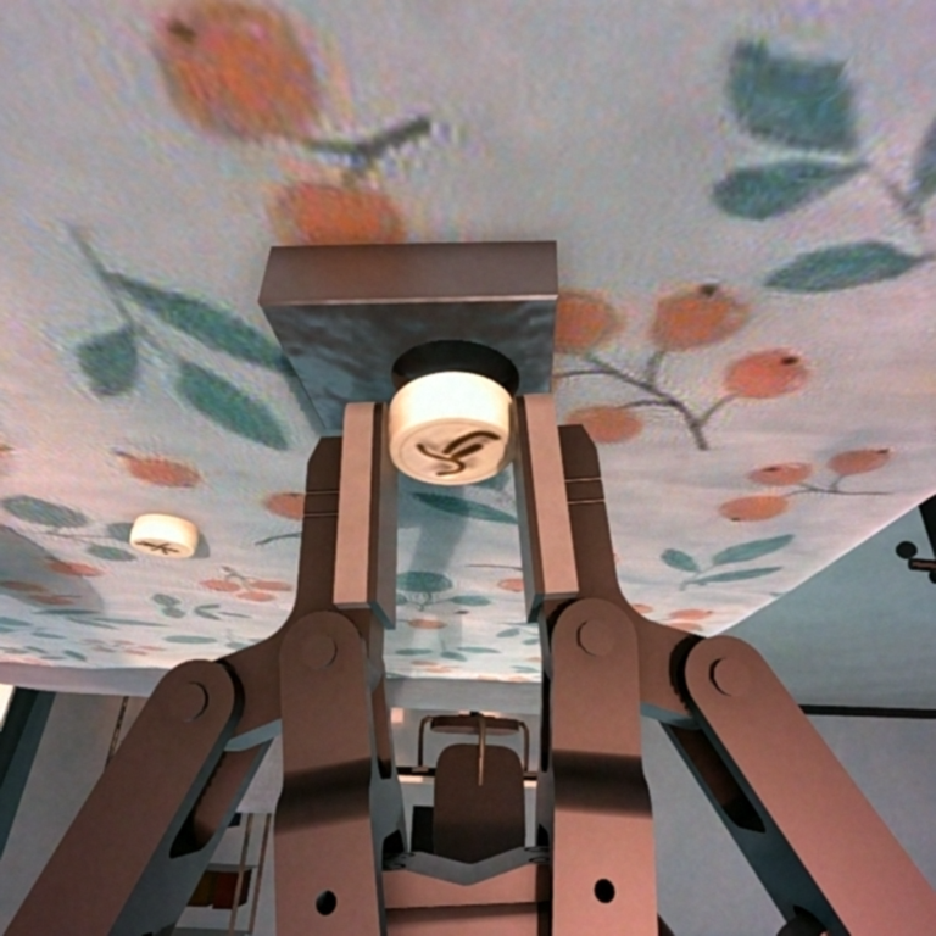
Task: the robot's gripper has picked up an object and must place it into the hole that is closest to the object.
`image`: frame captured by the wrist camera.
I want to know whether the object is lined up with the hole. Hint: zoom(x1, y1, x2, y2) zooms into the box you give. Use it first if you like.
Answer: zoom(310, 240, 600, 530)
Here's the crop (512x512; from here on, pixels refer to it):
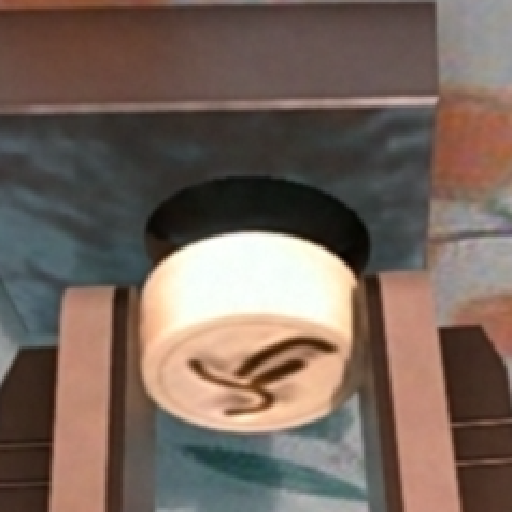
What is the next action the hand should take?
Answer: Swing the object's rear end 4.1° left and 4.7° farther from the camera, pivoting on its leading end. Shift the object 7.3 mm farther from the camera. Then slide it straight in.
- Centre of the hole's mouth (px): [257, 248]
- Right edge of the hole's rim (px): [370, 255]
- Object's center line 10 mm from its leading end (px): [253, 376]
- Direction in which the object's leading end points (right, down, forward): [-0.04, -0.85, 0.53]
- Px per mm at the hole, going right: 8.2
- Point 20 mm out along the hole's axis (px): [249, 392]
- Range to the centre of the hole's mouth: 13.8 cm
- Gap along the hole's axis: 12.4 mm
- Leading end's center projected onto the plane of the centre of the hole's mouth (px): [256, 211]
